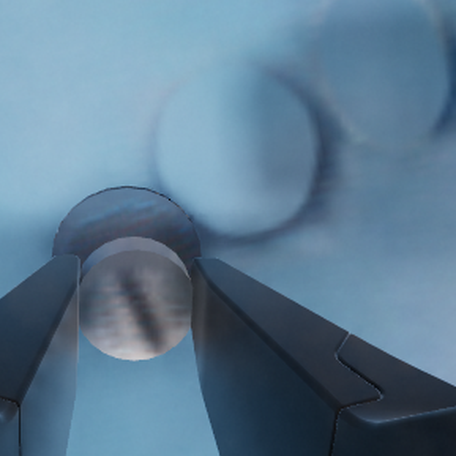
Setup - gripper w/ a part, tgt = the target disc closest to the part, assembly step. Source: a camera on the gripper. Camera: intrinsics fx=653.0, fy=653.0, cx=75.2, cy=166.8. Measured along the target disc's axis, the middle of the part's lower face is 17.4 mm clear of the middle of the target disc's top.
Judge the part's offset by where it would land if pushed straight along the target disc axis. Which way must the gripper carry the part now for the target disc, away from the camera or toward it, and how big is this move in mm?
Away from the camera, 2 mm.

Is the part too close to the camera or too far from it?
Too close

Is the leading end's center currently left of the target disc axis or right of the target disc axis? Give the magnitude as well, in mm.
0 mm
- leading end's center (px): (132, 290)
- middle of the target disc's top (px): (126, 259)
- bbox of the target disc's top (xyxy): [52, 188, 201, 326]
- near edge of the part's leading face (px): (125, 237)
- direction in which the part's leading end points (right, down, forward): [0.01, -0.26, 0.97]
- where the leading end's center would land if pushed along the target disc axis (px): (126, 250)
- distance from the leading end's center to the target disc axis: 2 mm
